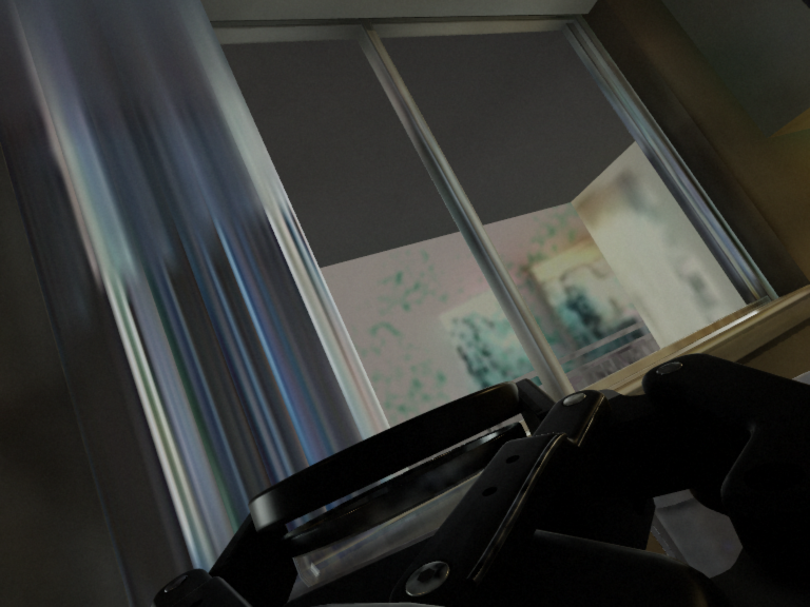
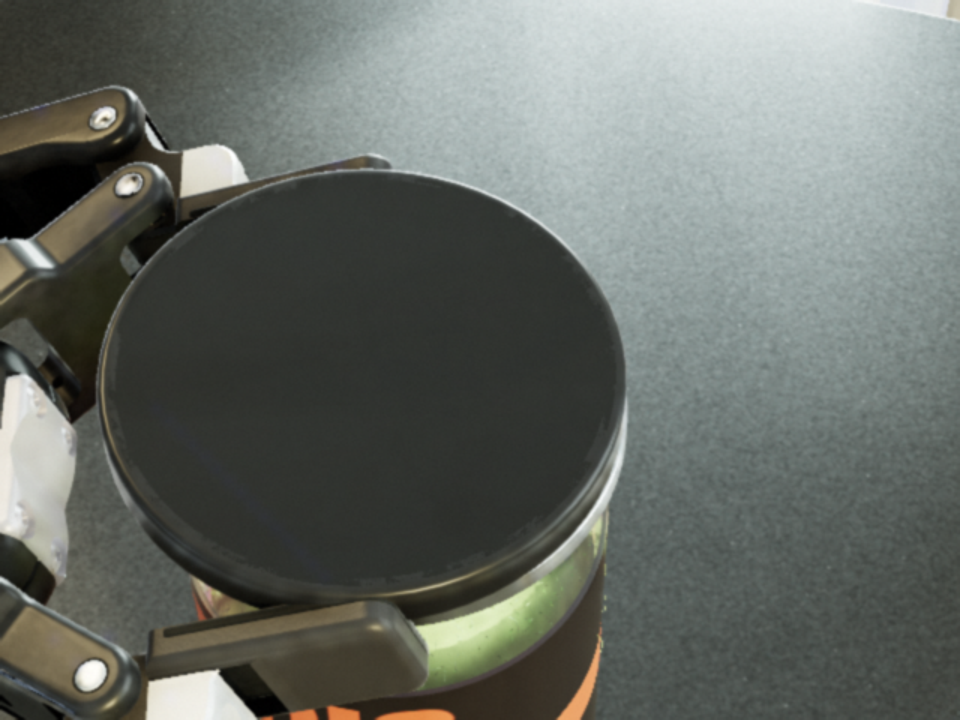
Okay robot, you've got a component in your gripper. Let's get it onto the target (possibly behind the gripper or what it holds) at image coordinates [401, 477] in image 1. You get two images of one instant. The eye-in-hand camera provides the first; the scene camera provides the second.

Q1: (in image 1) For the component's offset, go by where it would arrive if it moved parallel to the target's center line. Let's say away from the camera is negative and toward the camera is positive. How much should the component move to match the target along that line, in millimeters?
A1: -3 mm
